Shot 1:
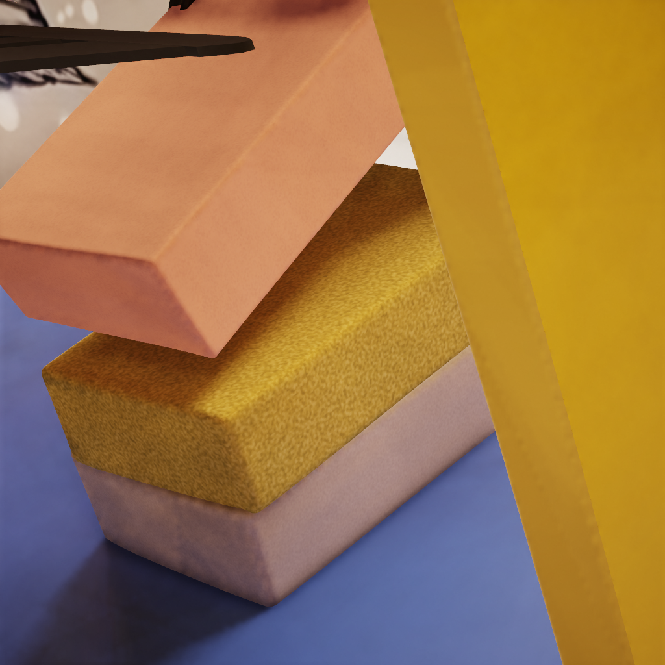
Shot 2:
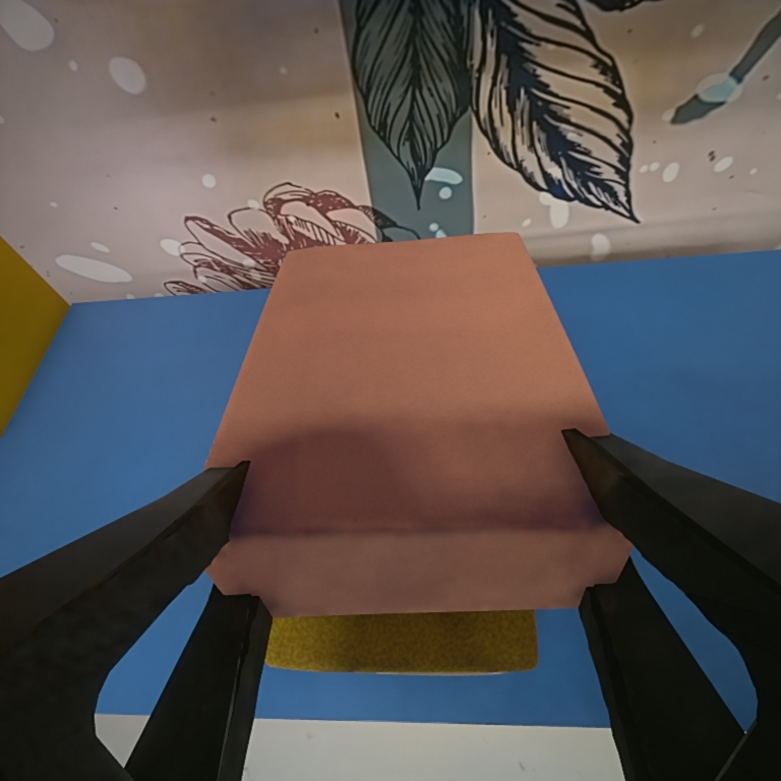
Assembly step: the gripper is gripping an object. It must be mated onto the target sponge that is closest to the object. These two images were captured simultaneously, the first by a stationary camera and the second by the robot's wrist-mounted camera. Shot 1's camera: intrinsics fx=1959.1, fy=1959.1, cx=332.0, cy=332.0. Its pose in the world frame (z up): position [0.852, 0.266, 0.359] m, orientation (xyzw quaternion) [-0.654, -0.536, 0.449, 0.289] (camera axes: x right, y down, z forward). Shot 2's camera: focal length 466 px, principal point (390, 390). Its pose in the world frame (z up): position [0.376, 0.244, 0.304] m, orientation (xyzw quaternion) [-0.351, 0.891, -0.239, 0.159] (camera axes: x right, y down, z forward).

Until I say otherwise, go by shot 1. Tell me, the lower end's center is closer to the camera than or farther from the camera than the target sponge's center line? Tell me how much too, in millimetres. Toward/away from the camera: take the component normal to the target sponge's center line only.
4.3 mm farther
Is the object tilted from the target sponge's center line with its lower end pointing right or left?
Right
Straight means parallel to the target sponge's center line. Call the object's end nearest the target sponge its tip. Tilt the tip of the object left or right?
Left
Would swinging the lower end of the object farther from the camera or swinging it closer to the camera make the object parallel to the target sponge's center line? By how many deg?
9° closer
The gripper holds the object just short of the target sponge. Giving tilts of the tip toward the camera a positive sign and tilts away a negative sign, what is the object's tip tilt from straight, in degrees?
-9°
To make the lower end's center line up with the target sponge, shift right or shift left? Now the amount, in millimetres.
4.4 mm right
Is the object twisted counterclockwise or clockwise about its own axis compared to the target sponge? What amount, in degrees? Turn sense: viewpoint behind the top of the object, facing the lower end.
0°
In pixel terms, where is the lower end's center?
(241, 193)
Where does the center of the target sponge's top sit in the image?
(286, 271)
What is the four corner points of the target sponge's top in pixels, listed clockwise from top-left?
(28, 371), (338, 158), (534, 174), (218, 414)
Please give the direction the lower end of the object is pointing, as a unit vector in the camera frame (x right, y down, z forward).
[0.44, 0.71, 0.56]
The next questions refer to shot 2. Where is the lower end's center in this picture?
(413, 423)
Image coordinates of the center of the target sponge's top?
(398, 459)
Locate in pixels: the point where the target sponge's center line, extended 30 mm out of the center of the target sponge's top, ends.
(386, 410)
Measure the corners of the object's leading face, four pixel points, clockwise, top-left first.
(310, 327), (510, 310), (609, 610), (241, 622)
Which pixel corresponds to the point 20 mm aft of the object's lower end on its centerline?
(406, 366)
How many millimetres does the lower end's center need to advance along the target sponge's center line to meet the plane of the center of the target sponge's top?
20.6 mm
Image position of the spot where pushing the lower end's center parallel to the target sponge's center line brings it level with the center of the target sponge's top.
(418, 456)
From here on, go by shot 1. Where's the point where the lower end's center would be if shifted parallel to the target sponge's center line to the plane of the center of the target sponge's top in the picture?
(266, 270)
